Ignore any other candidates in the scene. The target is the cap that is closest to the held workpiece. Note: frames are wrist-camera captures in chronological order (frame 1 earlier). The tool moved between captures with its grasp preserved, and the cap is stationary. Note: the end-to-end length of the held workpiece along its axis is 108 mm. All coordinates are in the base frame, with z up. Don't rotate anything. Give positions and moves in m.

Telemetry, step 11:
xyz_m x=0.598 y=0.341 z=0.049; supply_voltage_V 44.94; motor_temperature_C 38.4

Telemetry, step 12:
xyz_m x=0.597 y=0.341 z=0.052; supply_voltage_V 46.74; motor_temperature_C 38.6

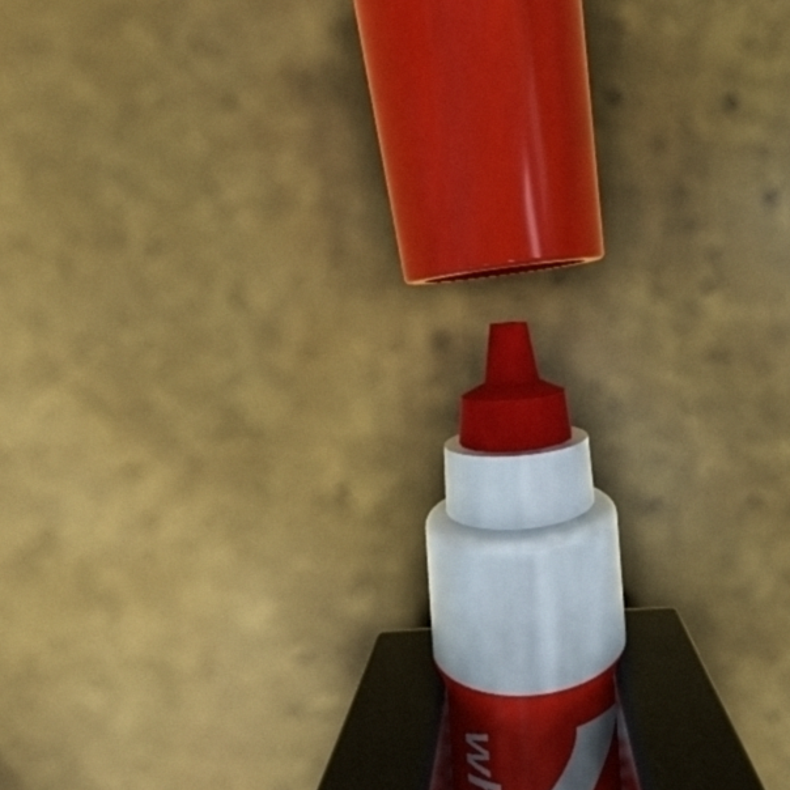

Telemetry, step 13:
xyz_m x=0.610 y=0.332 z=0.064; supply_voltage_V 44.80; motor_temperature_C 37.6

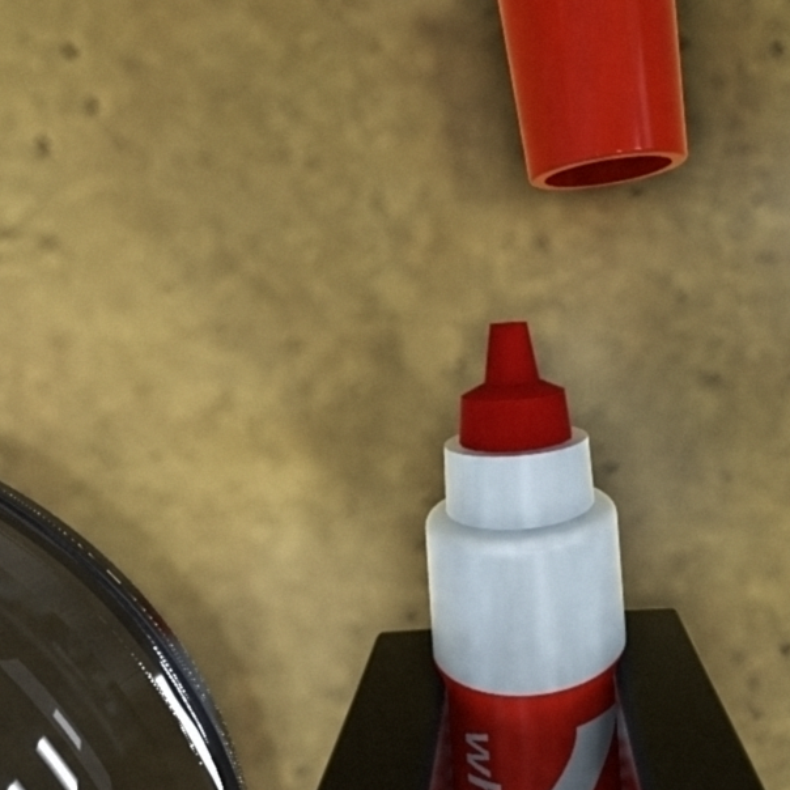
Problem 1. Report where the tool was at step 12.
x=0.597 y=0.341 z=0.052
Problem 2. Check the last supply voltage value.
44.80 V
